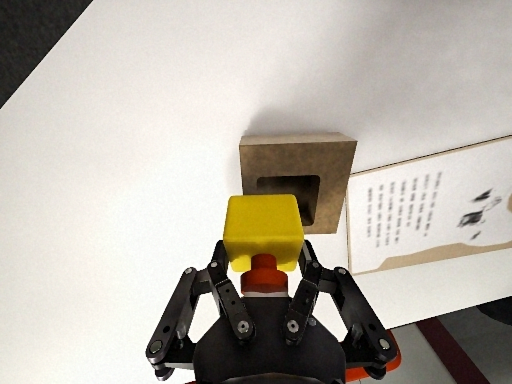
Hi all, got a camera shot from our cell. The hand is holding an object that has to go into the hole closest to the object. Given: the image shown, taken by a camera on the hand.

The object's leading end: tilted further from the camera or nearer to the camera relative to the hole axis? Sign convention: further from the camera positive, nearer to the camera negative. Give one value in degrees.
-16
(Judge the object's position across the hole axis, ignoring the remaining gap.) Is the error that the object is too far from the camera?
Yes
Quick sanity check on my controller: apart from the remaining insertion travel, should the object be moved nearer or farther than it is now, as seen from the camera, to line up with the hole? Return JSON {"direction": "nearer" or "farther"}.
{"direction": "nearer"}
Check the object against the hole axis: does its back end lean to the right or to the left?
Left
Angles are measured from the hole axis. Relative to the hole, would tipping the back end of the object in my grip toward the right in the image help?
Yes
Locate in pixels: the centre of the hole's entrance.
[287, 203]
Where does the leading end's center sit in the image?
[262, 213]
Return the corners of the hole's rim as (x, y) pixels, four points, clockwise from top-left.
[256, 177], [321, 174], [313, 225], [258, 227]
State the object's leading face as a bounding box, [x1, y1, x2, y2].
[230, 193, 293, 230]
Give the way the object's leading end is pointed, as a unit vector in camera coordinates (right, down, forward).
[0.00, -0.70, 0.71]
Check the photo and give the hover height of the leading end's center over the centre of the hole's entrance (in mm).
9.2
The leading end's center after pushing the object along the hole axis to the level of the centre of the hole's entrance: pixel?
[262, 209]
